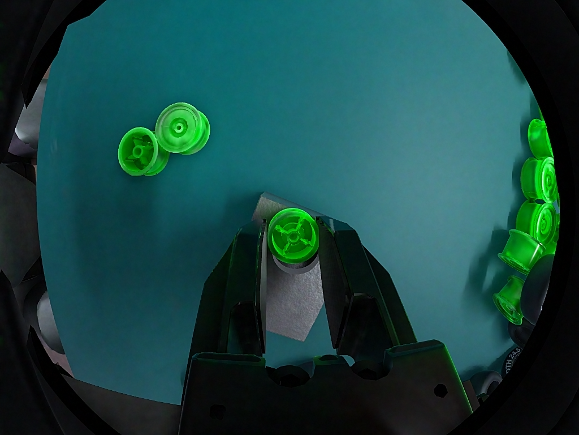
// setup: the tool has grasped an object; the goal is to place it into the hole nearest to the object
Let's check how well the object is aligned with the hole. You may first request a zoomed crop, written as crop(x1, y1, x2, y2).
crop(190, 130, 350, 290)
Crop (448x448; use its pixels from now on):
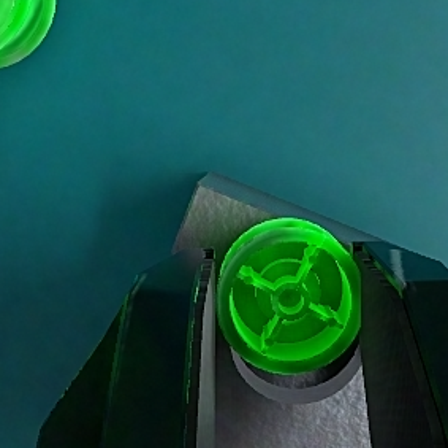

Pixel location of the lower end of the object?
[286, 285]

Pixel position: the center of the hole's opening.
[298, 340]

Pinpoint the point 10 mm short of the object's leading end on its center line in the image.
[290, 299]

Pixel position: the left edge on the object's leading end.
[218, 285]

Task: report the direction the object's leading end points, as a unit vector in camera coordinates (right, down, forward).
[-0.04, -0.14, 0.99]

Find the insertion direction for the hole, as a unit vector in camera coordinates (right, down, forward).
[-0.02, -0.15, 0.99]

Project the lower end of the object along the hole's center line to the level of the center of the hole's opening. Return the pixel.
[285, 280]

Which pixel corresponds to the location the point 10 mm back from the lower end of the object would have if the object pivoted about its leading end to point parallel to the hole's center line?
[288, 300]

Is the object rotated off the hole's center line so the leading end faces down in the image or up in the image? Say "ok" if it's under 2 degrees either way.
ok

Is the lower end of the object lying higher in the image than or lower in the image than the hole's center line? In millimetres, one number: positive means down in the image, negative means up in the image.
-10

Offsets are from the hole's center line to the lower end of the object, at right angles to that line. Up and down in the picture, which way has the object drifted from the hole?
Up
